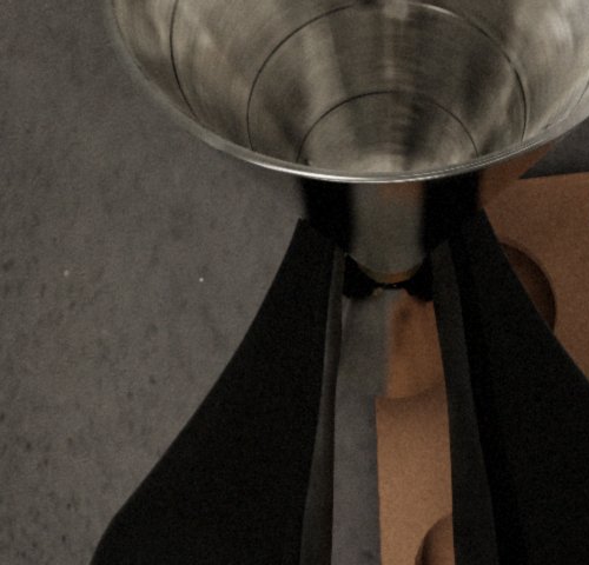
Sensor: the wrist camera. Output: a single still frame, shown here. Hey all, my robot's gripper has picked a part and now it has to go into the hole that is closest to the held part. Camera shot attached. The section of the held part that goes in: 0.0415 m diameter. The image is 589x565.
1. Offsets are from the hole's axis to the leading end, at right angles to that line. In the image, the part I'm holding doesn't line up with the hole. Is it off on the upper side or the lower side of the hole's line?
lower
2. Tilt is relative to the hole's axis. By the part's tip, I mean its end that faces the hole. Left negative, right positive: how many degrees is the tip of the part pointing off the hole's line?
-13°
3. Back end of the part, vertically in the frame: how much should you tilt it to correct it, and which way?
14°, down
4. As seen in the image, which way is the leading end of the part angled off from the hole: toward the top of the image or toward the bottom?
bottom
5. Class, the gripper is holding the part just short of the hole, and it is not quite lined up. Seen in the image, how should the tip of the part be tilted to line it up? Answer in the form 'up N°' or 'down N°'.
up 14°
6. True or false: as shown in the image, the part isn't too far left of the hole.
False
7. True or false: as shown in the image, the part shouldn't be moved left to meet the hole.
True
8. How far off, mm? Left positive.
22 mm
